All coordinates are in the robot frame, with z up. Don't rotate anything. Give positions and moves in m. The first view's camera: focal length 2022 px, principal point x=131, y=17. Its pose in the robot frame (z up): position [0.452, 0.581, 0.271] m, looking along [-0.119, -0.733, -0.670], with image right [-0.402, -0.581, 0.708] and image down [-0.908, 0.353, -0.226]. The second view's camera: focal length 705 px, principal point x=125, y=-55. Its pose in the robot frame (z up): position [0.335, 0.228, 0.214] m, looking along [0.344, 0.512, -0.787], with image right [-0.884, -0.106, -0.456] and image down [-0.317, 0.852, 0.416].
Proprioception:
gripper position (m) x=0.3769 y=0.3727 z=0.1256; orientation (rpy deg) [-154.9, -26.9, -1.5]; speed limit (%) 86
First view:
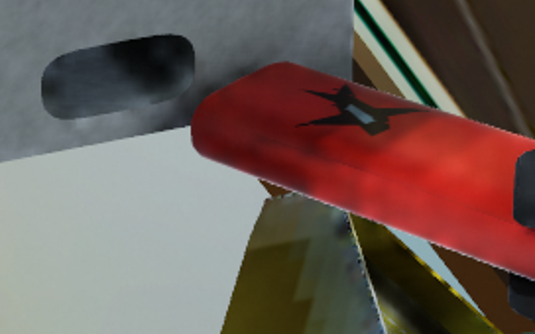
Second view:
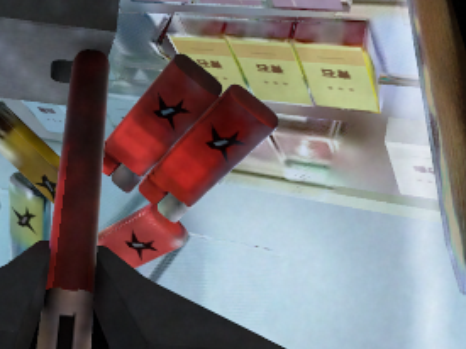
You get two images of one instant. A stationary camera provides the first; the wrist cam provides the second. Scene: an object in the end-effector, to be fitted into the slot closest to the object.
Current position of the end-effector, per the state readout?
x=0.3769 y=0.3727 z=0.1256
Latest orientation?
[-154.9, -26.9, -1.5]
